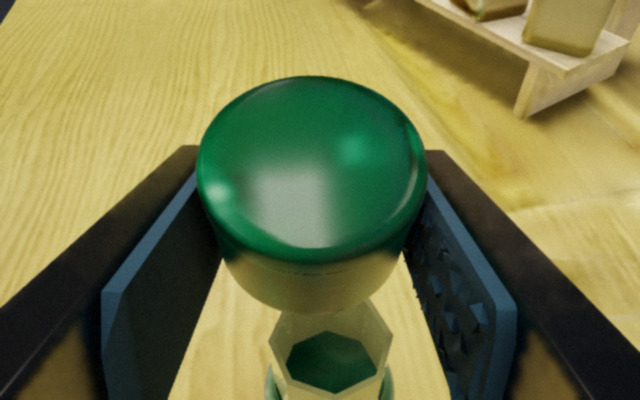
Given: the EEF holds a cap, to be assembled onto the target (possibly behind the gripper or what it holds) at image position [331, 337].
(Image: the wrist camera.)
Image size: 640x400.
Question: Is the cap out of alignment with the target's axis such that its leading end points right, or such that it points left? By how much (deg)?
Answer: 1° left
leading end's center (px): [311, 228]
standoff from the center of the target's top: 32.9 mm
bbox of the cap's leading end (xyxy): [219, 156, 401, 316]
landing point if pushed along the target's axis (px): [312, 319]
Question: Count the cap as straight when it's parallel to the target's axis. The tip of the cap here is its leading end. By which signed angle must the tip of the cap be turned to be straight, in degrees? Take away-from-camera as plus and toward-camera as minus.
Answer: -12°
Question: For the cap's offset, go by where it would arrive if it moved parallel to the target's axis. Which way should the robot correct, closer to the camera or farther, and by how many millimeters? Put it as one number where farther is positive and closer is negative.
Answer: -4.7 mm
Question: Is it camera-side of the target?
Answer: No.
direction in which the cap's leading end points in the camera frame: [-0.02, 0.54, 0.84]
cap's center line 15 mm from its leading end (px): [312, 183]
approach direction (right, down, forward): [0.00, 0.70, 0.71]
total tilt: 12°
